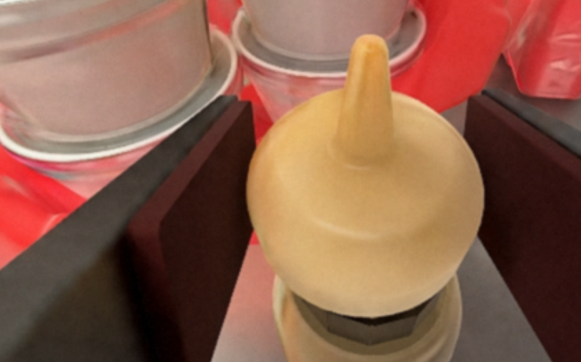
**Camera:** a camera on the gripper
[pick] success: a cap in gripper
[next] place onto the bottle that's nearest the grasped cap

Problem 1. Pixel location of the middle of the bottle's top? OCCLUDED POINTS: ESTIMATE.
(369, 241)

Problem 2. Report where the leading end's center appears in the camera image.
(360, 207)

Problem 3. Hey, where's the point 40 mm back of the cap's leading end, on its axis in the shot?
(369, 48)

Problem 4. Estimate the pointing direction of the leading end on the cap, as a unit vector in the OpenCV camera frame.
[0.04, 0.65, 0.75]

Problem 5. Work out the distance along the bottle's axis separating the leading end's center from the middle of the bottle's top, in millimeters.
14.0 mm

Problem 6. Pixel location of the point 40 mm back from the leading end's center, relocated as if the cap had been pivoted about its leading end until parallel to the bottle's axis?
(367, 35)

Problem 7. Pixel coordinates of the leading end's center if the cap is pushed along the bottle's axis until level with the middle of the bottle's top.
(359, 241)

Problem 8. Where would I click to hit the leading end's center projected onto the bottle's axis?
(372, 207)

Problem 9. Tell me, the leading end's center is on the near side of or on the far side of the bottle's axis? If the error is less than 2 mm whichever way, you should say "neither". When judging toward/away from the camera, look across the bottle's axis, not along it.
neither

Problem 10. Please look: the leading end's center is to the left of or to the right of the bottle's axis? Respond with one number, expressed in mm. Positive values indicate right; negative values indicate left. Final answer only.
-2.3

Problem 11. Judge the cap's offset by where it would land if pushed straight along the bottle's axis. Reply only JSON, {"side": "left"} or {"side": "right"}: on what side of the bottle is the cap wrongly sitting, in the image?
{"side": "left"}

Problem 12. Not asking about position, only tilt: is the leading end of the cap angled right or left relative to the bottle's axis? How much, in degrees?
left, 0.6 degrees

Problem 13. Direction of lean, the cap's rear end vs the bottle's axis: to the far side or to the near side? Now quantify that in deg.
near side, 3.9 degrees

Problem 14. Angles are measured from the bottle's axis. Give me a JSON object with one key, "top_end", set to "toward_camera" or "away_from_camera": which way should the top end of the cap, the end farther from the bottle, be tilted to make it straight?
{"top_end": "away_from_camera"}
